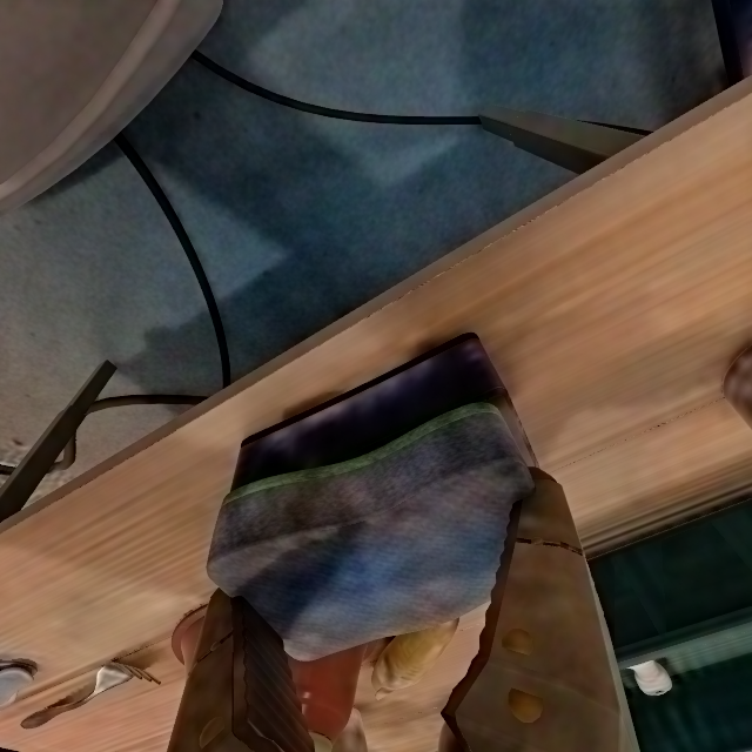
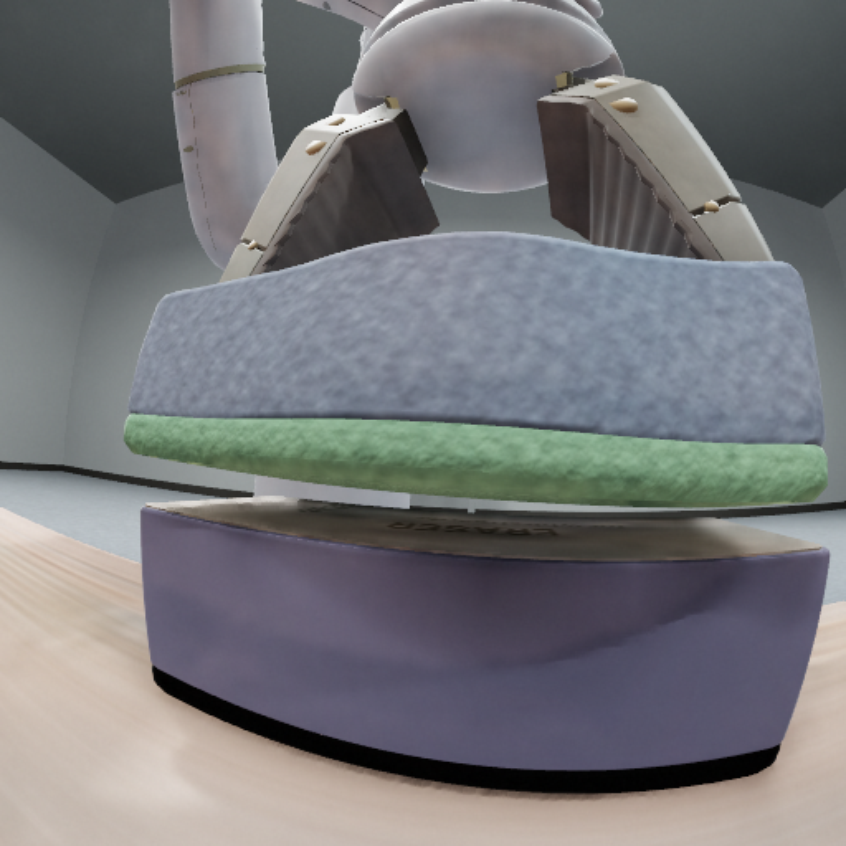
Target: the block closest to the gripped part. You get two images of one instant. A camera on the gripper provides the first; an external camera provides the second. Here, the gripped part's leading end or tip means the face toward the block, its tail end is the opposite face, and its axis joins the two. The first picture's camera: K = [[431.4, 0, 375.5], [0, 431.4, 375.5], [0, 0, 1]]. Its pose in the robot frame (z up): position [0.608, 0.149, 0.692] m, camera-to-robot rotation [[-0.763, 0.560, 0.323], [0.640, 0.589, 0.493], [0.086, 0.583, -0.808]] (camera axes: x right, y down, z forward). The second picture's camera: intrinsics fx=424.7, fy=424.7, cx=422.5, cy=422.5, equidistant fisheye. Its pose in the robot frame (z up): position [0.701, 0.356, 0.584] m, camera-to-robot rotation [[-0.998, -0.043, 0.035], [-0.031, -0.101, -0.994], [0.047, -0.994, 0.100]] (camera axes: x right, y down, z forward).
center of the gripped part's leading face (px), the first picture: (386, 508)
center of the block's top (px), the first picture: (384, 492)
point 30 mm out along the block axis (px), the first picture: (392, 556)
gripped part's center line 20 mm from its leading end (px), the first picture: (390, 548)
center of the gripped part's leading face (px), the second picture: (463, 495)
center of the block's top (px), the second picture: (469, 526)
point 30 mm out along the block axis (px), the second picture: (475, 377)
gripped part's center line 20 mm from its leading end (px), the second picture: (471, 395)
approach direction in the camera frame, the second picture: [-0.05, 0.99, -0.10]
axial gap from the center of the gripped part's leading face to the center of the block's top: 6.2 mm
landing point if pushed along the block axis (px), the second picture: (461, 527)
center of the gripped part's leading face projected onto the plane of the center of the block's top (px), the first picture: (384, 496)
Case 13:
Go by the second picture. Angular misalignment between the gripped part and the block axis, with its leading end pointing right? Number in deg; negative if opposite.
-2
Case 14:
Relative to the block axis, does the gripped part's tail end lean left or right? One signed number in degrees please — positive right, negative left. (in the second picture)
2
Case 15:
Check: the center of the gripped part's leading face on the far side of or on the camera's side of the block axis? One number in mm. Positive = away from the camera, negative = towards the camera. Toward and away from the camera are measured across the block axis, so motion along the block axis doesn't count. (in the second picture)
-2.3
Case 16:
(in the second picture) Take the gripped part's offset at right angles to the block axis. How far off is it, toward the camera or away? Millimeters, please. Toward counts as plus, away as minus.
+2.3 mm
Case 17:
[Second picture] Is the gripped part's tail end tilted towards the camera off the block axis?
no
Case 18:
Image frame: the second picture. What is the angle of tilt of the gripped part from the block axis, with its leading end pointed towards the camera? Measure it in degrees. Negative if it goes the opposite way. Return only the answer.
5
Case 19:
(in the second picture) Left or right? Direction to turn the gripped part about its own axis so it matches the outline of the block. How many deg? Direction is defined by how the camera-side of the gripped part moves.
6 deg right
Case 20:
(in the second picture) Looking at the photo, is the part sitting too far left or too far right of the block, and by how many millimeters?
Too far left, 1.5 mm
